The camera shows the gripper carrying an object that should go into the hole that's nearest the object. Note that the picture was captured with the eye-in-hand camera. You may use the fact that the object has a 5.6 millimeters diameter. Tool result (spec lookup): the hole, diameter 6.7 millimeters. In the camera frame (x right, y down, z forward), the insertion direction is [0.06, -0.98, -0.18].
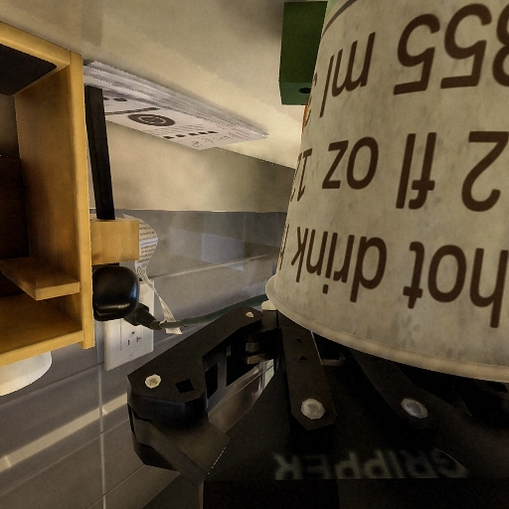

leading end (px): (310,95)
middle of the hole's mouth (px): (305,90)
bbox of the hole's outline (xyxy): [298, 87, 313, 93]
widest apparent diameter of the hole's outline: 14 px
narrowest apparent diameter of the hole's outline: 6 px
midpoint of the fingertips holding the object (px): (289,291)
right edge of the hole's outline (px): (313,90)
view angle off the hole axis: 69.6°
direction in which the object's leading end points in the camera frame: [0.04, -0.96, -0.29]
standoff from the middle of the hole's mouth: 2 mm
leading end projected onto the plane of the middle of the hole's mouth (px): (311,92)
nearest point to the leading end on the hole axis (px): (305,94)
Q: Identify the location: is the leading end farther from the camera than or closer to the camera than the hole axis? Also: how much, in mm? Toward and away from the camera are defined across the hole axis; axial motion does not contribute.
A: farther, 2 mm
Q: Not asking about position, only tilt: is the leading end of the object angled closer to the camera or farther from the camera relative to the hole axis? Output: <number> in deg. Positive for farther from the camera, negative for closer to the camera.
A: -6.2
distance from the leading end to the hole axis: 3 mm
